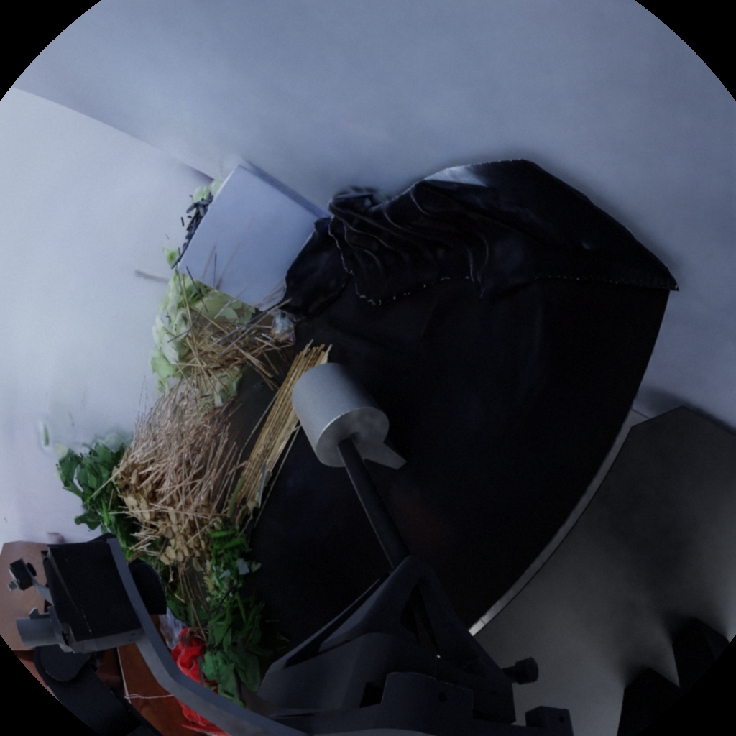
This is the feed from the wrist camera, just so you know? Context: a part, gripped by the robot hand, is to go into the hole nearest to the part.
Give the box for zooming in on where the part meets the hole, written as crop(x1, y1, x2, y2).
crop(300, 410, 400, 510)
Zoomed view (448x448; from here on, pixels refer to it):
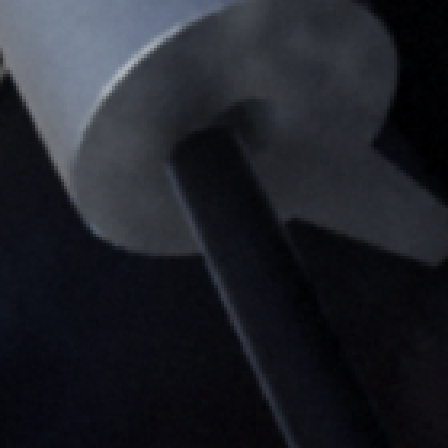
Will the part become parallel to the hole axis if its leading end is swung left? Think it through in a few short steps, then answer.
Leading end at x=204, y=157
50 mm back along its center line: x=330, y=424
If it were straight, that would be at x=365, y=414
The difference has a component of 34.9 px left
At about 7.78 px/mm, that's 34.9 / 7.78 = 4.5 mm
Its back end leans asin(4.5 / 50) = 5° that way, so its leading end points right
Answer: yes
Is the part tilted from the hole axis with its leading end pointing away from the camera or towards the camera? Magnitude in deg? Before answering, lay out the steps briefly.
Leading end at x=204, y=157
50 mm back along its center line: x=330, y=424
If it were straight, that would be at x=365, y=414
The difference has a component of 8.4 px towards the camera
At about 3.31 px/mm, that's 8.4 / 3.31 = 2.5 mm
Its back end leans asin(2.5 / 50) = 3° that way, so its leading end points away from the camera
Answer: away, 3 degrees
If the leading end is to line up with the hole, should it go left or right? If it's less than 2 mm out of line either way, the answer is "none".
right
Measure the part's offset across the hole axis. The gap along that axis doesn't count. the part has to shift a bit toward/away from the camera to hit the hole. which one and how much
away, 7.1 mm
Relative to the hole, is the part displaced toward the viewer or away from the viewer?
Toward the viewer
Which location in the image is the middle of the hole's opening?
x=242, y=133
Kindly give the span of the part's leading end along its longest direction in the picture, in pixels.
81 px
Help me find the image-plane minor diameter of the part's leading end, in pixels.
52 px
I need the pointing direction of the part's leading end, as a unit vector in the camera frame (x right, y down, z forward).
[-0.36, -0.52, 0.77]
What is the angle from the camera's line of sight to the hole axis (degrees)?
52 degrees
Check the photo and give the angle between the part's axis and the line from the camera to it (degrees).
50 degrees
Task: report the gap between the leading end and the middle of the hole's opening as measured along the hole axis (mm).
5.7 mm
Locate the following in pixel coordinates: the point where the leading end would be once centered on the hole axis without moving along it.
x=257, y=157
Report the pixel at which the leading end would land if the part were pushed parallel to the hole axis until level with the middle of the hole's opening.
x=189, y=132
